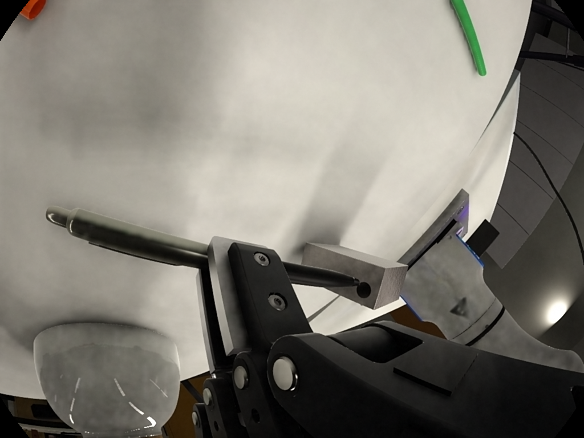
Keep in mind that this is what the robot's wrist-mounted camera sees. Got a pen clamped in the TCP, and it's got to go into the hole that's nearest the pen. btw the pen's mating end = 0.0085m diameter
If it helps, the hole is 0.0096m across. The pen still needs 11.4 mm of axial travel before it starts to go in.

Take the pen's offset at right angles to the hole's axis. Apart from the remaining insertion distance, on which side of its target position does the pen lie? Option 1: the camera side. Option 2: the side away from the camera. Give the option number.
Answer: 1
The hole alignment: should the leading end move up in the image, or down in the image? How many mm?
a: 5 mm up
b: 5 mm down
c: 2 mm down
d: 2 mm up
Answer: b
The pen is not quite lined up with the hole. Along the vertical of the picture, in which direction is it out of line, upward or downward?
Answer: Upward
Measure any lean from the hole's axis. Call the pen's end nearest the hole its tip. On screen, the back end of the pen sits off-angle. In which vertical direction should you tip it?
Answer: Down
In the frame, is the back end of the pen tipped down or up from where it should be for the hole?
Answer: up
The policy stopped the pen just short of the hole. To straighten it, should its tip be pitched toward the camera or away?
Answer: Its tip should be pitched away from the camera.
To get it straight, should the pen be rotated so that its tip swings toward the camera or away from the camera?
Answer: Away from the camera
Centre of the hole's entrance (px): (363, 290)
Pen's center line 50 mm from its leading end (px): (277, 270)
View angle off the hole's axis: 29.4 degrees
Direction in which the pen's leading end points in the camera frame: [0.80, 0.26, 0.54]
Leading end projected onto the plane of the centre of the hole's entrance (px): (367, 280)
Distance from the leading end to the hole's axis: 6 mm
